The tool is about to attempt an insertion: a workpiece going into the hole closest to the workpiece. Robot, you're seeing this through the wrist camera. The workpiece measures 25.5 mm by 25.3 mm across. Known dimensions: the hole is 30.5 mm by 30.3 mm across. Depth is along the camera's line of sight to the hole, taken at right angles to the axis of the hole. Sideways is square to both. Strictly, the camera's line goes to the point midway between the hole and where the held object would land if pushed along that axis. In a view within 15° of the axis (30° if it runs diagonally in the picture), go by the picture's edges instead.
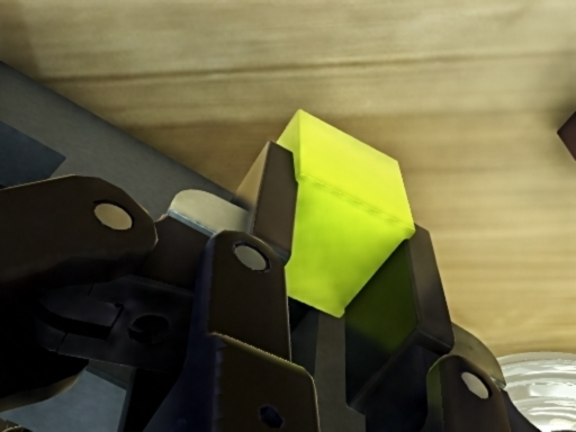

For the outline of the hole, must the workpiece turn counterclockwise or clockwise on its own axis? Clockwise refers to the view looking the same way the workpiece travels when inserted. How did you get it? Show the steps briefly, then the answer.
Across its leading end, its midline runs from [234, 232] to [336, 278]
Matched to the hole, that would run from [235, 228] to [336, 283]
So it's rolled about 7° counterclockwise
Final answer: clockwise
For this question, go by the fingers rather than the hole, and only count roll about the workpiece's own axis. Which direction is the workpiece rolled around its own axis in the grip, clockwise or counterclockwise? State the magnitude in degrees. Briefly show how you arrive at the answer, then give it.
Across its leading end, its midline runs from [234, 232] to [336, 278]
Square in the fingers, that would run from [235, 229] to [336, 282]
So it's rolled about 6° counterclockwise
Final answer: counterclockwise, 6 degrees
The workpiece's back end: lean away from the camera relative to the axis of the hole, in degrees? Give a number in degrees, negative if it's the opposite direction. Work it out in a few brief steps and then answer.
Leading end at [286, 256]
20 mm back along its center line: [337, 190]
If it were straight, that would be at [338, 188]
The difference has a component of 1.6 px toward the camera
At about 1.99 px/mm, that's 1.6 / 1.99 = 0.8 mm
Its back end leans asin(0.8 / 20) = 2° that way, so its leading end points away from the camera
Final answer: -2
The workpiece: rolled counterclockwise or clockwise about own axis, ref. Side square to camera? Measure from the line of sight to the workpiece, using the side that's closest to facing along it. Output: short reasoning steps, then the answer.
Across its leading end, its midline runs from [234, 232] to [336, 278]
Square to the camera, that would run from [240, 221] to [333, 292]
So it's rolled about 23° counterclockwise
Final answer: counterclockwise
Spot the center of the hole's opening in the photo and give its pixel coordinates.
[261, 306]
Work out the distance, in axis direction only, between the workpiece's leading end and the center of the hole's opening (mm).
14.8 mm
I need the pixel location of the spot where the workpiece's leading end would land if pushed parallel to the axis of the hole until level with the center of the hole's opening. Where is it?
[253, 301]
